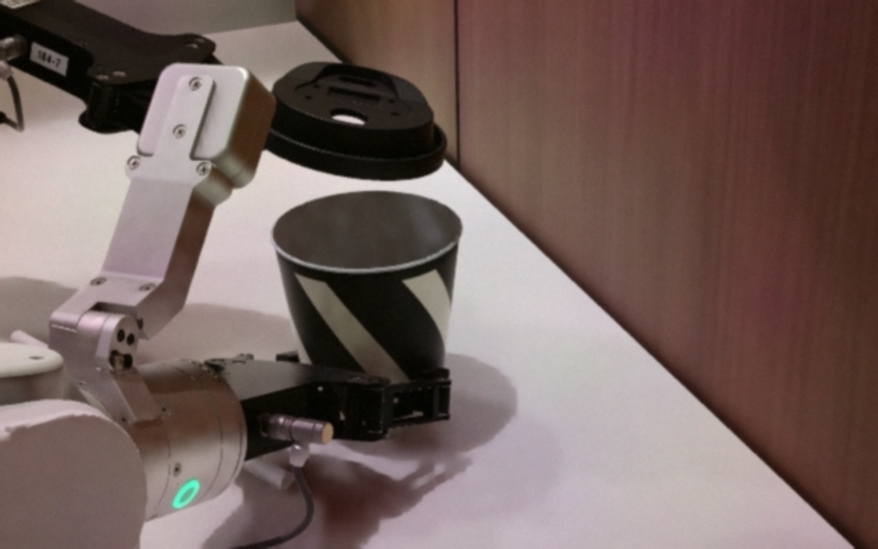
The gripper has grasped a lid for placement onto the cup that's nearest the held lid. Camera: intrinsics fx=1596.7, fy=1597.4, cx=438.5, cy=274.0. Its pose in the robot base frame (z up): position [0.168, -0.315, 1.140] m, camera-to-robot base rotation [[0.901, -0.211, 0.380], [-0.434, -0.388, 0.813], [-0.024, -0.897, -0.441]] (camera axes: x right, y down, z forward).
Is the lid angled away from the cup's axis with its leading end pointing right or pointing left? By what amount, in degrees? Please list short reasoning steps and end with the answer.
Leading end at (346, 141)
20 mm back along its center line: (354, 99)
If it were straight, that would be at (344, 99)
The difference has a component of 9.8 px right
At about 2.25 px/mm, that's 9.8 / 2.25 = 4.4 mm
Its upper end leans asin(4.4 / 20) = 13° that way, so its leading end points left
So: Left, 13 degrees
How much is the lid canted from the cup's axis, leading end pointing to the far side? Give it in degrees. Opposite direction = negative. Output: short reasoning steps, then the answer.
If it were straight, the lid would be seen about 69° from end-on
It's seen about 70° from end-on
Its upper end leans 70 - 69 = 1° to the far side, so its leading end points to the near side
So: -1
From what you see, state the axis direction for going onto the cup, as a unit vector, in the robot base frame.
[0.00, 0.00, -1.00]
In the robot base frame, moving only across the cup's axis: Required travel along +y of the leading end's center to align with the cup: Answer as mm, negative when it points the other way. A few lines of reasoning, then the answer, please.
Move right ≈ 7.0 mm, along [0.93, -0.37, 0.00]
Move to the far side ≈ -8.7 mm, along [0.37, 0.93, 0.00]
y: 7.0 × -0.37 + -8.7 × 0.93 = -10.7 mm
So: -10.7
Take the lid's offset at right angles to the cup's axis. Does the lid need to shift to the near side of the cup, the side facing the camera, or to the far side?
near
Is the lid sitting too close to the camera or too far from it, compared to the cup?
Too far
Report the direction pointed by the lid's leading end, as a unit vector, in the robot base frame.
[-0.21, 0.07, -0.98]
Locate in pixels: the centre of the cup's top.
(366, 228)
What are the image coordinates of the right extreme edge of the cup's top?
(463, 223)
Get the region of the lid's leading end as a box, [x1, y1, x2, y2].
[248, 104, 444, 181]
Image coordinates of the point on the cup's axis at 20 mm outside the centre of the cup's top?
(364, 187)
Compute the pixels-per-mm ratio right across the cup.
2.2
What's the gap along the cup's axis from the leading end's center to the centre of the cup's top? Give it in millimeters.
39.4 mm
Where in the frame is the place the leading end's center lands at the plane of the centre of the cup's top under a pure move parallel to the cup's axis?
(350, 221)
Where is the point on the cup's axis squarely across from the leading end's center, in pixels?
(362, 147)
